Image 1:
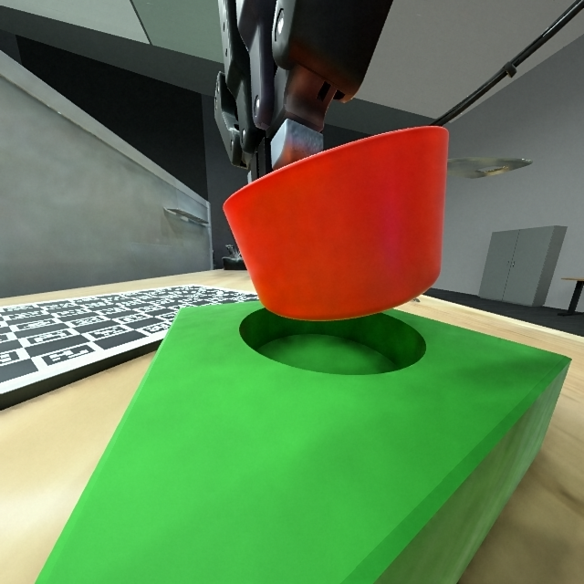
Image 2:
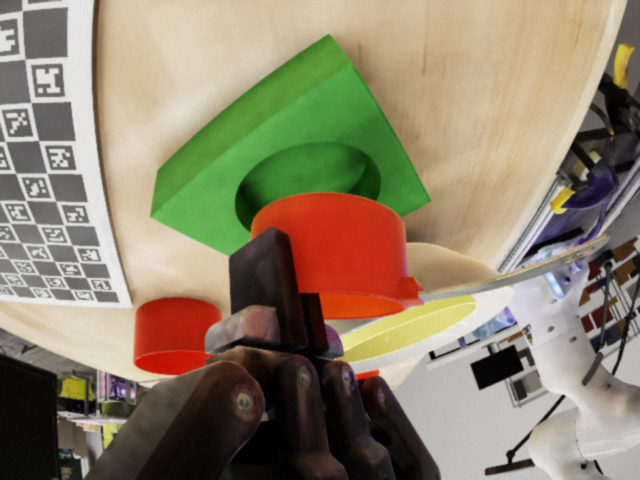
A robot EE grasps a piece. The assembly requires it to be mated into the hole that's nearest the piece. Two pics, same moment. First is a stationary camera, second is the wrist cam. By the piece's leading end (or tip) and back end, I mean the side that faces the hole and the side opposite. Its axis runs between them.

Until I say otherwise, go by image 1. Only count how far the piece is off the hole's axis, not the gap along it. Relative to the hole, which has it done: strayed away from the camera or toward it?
away

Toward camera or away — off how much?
2.0 mm away from the camera.

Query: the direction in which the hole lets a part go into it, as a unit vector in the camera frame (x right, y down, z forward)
[-0.02, 0.98, 0.19]

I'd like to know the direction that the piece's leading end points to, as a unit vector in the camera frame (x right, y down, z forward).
[0.25, 0.90, 0.36]

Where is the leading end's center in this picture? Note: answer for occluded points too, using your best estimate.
(337, 280)

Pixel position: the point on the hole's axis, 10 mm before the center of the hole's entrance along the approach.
(325, 297)

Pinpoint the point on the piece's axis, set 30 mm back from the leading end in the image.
(322, 196)

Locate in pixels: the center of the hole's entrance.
(324, 321)

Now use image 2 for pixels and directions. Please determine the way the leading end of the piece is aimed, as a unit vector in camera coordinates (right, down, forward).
[0.03, -0.93, 0.37]

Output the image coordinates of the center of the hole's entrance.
(310, 200)

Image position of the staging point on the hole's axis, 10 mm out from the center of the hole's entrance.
(314, 218)

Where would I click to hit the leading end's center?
(328, 227)

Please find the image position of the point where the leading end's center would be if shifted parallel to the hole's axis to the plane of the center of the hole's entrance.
(319, 196)

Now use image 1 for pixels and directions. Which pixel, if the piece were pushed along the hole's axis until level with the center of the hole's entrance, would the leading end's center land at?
(334, 320)

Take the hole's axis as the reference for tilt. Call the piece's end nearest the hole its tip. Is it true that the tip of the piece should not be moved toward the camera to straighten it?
No

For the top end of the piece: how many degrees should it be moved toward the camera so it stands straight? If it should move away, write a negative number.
-14°

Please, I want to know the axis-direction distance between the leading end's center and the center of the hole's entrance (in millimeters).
16.8 mm

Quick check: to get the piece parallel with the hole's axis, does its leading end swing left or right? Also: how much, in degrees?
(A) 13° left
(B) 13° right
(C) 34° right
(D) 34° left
A
